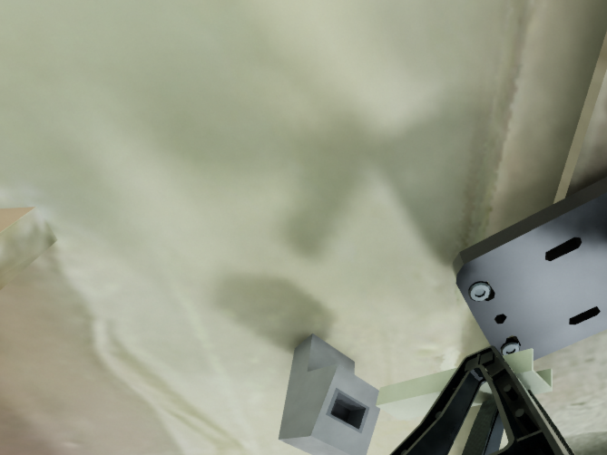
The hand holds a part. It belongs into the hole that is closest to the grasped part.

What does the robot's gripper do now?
Swing the part's rear end 2.7° down in the image and 3.4° toward the camera, pivoting on its leading end. Then guide it straight in.
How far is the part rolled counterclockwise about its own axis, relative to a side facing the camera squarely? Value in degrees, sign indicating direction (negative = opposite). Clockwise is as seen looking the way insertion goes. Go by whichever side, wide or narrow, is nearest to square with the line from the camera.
-33.3
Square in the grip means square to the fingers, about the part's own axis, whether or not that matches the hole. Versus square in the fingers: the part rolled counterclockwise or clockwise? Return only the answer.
counterclockwise
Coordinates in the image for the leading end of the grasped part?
x=390, y=404
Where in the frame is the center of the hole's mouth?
x=348, y=411
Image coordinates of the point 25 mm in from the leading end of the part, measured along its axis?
x=432, y=394
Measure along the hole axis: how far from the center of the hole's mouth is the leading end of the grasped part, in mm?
29.5 mm
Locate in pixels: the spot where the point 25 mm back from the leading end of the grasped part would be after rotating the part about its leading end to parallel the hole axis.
x=431, y=397
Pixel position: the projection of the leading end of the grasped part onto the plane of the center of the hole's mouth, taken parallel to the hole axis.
x=349, y=410
